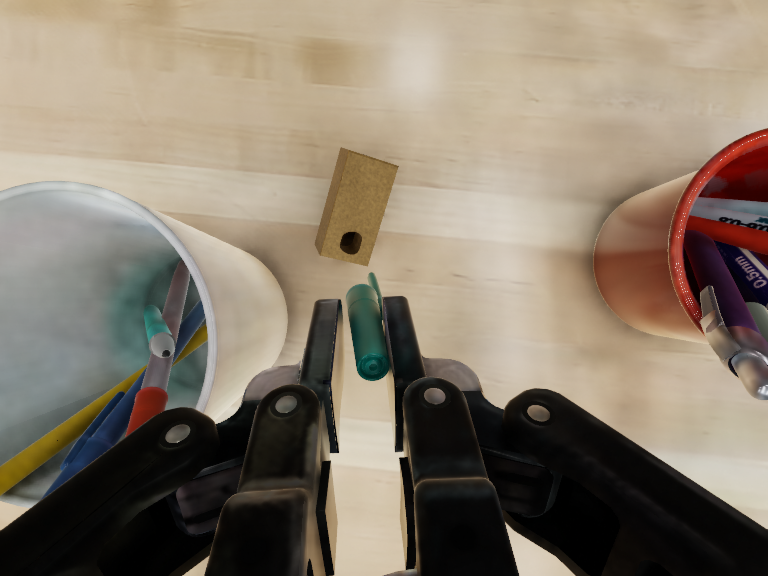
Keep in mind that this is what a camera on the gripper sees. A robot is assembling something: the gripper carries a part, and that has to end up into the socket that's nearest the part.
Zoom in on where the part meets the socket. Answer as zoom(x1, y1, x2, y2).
zoom(340, 210, 460, 330)
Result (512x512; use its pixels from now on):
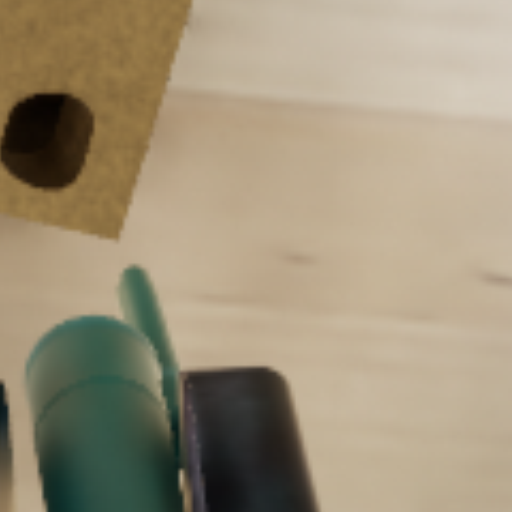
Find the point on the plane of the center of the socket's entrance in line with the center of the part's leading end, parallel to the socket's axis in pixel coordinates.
[55, 175]
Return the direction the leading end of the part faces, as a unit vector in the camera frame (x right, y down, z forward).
[-0.10, -0.38, 0.92]
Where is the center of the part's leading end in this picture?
[131, 280]
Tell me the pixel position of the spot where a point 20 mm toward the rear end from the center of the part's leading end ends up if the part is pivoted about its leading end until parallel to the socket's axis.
[195, 367]
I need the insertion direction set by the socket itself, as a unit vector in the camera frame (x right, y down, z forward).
[-0.26, -0.35, 0.90]
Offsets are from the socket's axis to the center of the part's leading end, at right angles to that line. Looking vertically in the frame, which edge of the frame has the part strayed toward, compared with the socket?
The bottom edge
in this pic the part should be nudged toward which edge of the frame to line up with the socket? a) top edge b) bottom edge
a
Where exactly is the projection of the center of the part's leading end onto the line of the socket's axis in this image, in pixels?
[122, 240]
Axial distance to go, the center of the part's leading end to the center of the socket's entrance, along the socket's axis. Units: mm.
33 mm
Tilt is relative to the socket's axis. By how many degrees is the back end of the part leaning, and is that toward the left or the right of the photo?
9°, toward the left.
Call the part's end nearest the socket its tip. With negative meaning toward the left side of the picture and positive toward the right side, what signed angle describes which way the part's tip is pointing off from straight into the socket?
+9°
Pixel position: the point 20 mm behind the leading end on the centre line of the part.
[152, 377]
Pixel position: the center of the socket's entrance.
[46, 140]
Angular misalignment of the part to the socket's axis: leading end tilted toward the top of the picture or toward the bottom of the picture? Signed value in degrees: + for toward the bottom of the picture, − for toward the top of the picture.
-2
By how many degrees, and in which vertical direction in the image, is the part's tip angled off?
2° up
